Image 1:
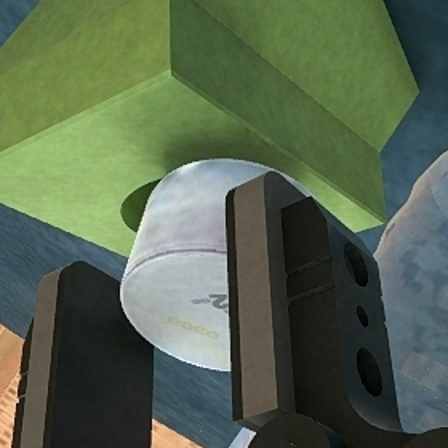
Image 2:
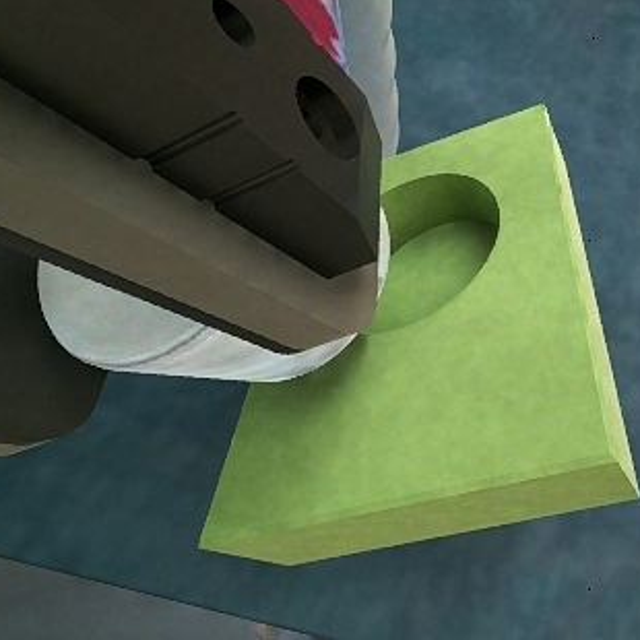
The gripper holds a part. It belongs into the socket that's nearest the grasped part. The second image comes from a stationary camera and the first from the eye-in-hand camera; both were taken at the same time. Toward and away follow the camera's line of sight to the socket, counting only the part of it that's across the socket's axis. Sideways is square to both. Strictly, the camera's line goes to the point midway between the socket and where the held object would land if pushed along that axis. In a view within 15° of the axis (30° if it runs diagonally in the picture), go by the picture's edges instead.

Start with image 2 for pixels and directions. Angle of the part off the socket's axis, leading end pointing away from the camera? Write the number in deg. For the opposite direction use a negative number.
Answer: 17.2
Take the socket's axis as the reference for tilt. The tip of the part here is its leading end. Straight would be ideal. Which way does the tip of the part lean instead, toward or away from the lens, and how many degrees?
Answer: Away from the lens, 17.2°
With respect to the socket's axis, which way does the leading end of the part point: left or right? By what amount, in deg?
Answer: right, 12.8 degrees
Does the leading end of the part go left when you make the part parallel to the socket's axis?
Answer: yes
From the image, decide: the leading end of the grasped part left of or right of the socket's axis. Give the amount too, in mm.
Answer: left, 15 mm
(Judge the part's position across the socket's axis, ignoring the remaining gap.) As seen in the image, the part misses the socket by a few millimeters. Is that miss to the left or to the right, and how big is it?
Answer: To the left, 15 mm
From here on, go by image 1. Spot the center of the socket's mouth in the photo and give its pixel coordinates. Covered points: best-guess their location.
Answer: (208, 212)
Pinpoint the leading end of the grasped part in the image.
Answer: (238, 223)
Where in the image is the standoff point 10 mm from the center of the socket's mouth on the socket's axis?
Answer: (209, 259)
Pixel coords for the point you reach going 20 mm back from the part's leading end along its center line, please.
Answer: (217, 312)
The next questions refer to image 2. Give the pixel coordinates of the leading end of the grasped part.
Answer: (294, 268)
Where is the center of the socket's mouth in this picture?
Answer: (404, 244)
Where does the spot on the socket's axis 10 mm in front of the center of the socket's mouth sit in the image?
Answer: (371, 202)
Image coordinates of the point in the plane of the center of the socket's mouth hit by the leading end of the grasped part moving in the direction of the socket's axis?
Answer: (331, 300)
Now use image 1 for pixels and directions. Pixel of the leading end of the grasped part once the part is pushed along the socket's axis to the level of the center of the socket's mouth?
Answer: (236, 179)
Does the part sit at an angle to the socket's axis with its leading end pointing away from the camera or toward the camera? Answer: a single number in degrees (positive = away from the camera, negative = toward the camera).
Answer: 17.7
